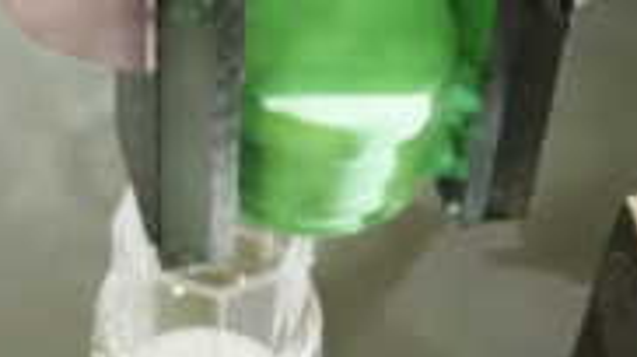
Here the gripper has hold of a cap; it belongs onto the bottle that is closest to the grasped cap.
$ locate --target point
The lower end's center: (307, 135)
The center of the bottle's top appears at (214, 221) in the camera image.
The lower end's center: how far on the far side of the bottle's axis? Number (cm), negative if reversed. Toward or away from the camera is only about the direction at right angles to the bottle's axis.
0.8
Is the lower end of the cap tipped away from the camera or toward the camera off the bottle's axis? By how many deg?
away, 6.7 degrees
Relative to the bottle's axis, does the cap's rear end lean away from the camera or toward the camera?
toward
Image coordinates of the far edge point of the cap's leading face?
(315, 38)
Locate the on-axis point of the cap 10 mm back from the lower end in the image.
(319, 68)
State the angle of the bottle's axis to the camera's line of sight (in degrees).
42.3 degrees
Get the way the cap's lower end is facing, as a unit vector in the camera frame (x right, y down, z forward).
[-0.08, 0.44, 0.90]
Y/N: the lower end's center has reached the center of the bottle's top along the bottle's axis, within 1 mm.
no
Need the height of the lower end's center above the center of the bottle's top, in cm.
0.5 cm
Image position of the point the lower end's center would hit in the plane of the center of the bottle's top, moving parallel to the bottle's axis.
(303, 169)
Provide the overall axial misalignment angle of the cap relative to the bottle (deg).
6.9 degrees
